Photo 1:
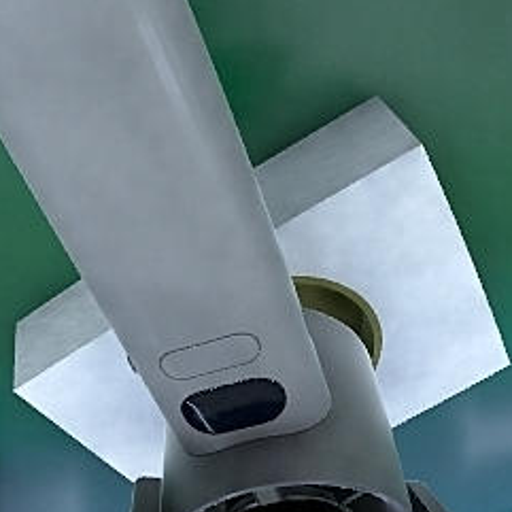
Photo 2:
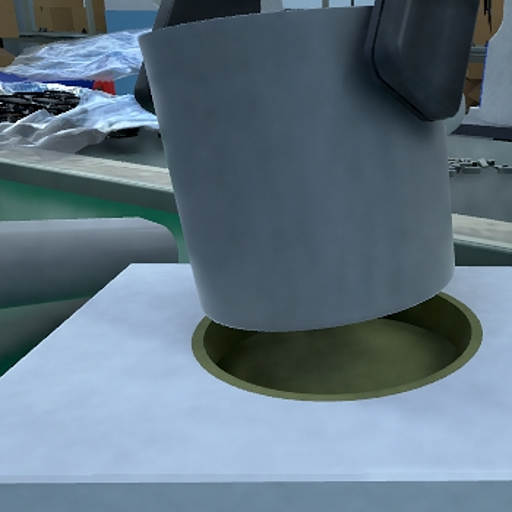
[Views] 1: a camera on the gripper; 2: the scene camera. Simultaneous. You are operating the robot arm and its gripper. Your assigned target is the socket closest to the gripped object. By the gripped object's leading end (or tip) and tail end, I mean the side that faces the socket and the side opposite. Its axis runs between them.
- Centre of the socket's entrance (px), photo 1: (276, 366)
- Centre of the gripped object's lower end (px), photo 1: (270, 383)
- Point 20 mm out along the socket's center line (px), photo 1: (294, 419)
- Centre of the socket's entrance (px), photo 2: (340, 325)
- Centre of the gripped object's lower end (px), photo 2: (331, 285)
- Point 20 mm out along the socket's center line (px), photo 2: (339, 238)
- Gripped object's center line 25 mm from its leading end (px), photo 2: (314, 172)
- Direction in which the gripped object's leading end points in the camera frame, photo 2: [0.10, 0.96, 0.27]
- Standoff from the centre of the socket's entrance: 8 mm
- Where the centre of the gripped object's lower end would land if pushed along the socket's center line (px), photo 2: (332, 318)
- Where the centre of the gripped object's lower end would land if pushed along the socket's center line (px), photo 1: (263, 362)
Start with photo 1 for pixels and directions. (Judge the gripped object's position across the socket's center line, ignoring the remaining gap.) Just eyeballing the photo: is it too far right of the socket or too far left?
It's too far left.
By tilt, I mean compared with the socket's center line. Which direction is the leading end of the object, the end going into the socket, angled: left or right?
right
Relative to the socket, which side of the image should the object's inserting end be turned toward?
Left
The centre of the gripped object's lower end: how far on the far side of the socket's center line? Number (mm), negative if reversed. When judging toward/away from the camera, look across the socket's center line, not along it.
-3
